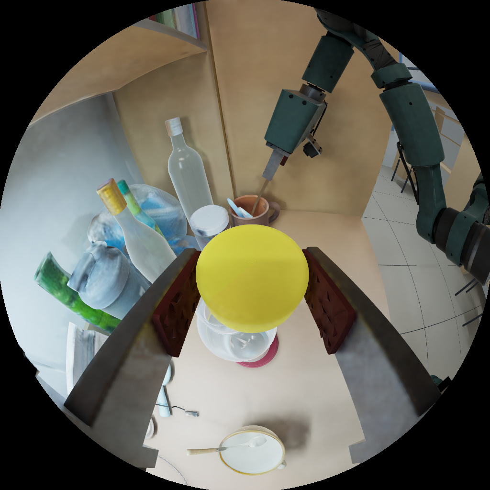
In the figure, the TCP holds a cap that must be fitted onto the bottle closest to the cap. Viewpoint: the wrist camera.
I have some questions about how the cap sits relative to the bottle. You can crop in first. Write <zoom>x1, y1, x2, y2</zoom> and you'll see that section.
<zoom>120, 200, 340, 420</zoom>
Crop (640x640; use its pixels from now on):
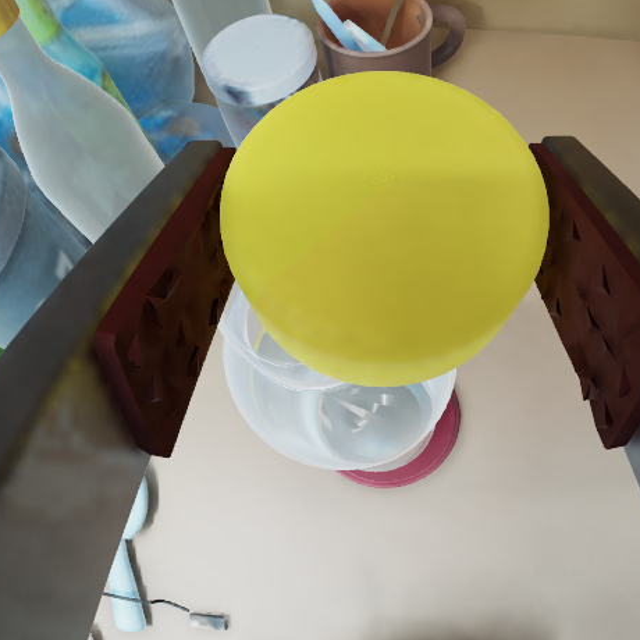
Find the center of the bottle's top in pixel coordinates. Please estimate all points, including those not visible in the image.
(298, 284)
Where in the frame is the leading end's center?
(382, 247)
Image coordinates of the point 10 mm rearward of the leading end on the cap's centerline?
(384, 214)
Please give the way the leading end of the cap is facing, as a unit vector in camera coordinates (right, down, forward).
[0.01, 0.62, 0.79]
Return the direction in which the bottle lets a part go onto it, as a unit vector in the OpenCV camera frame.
[0.09, 0.64, 0.77]
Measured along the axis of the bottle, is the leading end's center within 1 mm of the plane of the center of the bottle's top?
No
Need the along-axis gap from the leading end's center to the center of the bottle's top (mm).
26.9
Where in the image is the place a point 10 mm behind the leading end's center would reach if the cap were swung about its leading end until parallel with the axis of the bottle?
(378, 213)
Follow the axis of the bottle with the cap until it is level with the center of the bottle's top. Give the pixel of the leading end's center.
(391, 308)
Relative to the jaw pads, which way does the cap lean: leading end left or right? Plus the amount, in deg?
1° left
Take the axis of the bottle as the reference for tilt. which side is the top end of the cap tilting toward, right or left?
right
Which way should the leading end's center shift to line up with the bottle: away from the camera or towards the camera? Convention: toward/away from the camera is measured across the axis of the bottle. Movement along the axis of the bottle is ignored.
Away
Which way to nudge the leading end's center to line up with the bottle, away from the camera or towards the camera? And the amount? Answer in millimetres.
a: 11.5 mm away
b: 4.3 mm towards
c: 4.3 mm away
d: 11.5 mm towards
a
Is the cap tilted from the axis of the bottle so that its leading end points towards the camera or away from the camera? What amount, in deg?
3° away
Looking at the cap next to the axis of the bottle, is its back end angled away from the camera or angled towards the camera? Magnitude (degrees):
3° towards
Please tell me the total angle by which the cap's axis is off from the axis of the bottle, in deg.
5
